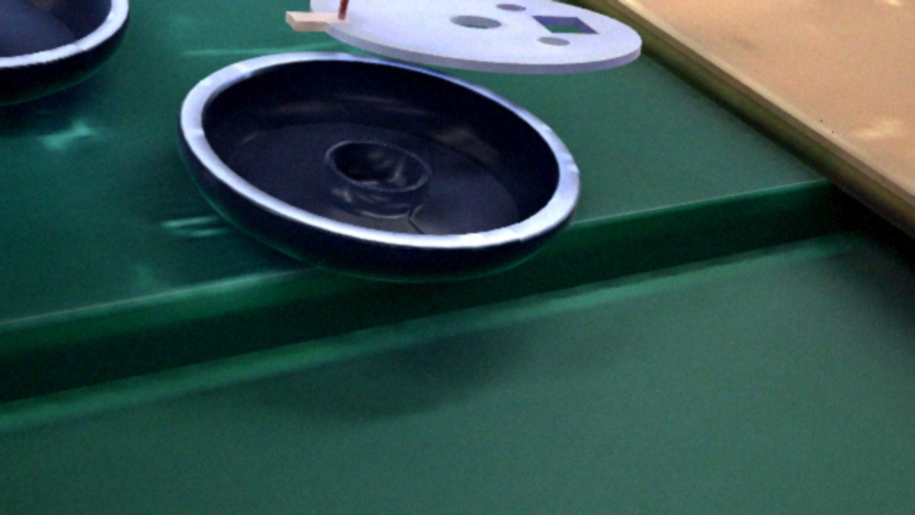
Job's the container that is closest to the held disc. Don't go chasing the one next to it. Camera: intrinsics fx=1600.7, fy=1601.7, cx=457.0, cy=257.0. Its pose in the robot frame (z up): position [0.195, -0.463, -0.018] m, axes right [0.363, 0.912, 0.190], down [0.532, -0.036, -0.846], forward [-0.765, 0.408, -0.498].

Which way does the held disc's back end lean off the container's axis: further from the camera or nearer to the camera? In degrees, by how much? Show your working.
If it were straight, the held disc would be seen about 68° from end-on
It's seen about 77° from end-on
Its back end leans 77 - 68 = 9° further from the camera, so its bottom points nearer to the camera
=> Further, 9 degrees
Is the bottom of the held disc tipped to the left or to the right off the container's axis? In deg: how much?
Right, 6 degrees
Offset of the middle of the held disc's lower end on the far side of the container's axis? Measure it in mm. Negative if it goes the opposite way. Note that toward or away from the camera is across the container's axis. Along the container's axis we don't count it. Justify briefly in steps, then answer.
Bottom at (463, 31), container at (383, 140)
Gap along the axis ≈ 15.7 mm
Pushed straight in, it lands at (446, 114)
Its miss has a component of 37.8 px further from the camera
Scale that way ≈ 2.57 px/mm
Offset = 37.8 / 2.57 = 14.7 mm
=> 14.7
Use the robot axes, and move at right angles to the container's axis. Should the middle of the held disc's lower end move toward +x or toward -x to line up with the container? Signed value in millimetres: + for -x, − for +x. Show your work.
Move to the right ≈ -9.6 mm, along [0.43, 0.90, 0.00]
Move further from the camera ≈ -14.7 mm, along [-0.90, 0.43, 0.00]
x: -9.6 × 0.43 + -14.7 × -0.9 = 9.1 mm
=> -9.1
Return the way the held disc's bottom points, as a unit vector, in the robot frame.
[0.19, 0.03, -0.98]
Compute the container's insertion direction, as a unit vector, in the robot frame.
[0.00, 0.00, -1.00]
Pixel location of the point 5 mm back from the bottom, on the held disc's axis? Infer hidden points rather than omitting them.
(466, 2)
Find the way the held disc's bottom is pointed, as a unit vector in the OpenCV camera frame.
[-0.09, 0.93, 0.36]
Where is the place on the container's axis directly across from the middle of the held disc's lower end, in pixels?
(399, 54)
